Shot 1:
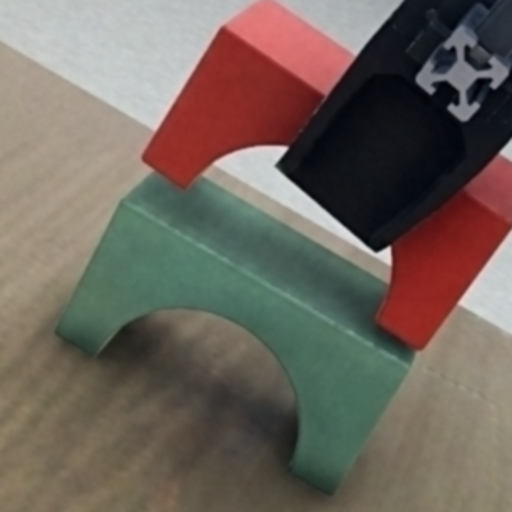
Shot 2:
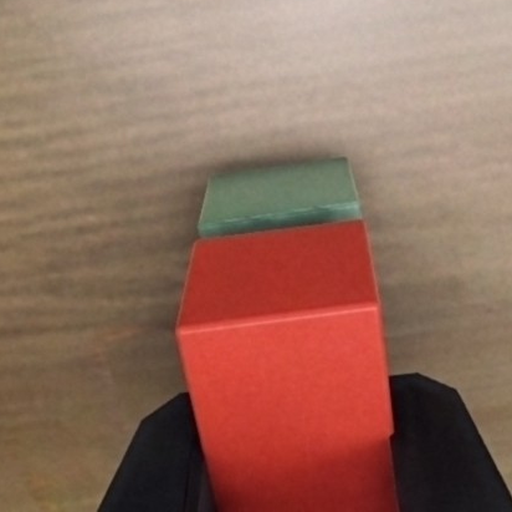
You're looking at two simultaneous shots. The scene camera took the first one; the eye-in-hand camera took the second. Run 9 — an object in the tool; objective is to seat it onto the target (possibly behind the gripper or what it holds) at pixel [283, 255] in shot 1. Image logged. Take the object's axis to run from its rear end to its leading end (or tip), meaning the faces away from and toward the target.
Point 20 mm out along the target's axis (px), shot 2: (304, 412)
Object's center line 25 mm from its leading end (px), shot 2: (303, 459)
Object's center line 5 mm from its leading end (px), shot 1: (311, 209)
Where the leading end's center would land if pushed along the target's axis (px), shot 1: (283, 255)
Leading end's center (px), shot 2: (301, 370)
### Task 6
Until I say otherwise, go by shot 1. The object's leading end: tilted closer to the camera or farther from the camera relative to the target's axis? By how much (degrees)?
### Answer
Farther, 2 degrees
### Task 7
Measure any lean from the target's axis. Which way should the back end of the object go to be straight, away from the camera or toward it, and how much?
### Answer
Away from the camera, 2 degrees.
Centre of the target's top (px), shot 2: (301, 355)
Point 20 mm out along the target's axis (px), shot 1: (333, 165)
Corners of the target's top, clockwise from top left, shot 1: (118, 197), (167, 153), (435, 309), (412, 368)
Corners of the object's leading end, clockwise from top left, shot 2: (193, 238), (364, 216), (394, 484), (248, 502)
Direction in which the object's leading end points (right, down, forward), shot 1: [-0.51, 0.78, 0.36]
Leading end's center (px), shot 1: (297, 230)
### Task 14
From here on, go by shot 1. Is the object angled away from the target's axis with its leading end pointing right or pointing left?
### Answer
Left
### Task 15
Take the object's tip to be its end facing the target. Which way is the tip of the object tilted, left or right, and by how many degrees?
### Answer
Left, 5 degrees
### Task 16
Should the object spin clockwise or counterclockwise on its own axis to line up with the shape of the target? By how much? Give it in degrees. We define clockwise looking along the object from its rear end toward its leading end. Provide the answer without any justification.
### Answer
0 degrees
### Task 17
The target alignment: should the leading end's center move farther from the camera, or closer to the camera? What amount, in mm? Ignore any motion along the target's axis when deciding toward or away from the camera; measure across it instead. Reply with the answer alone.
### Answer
Farther, 0.1 mm
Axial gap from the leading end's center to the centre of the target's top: 5.7 mm
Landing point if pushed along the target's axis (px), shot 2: (301, 355)
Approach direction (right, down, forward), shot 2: [-0.06, -0.34, 0.94]
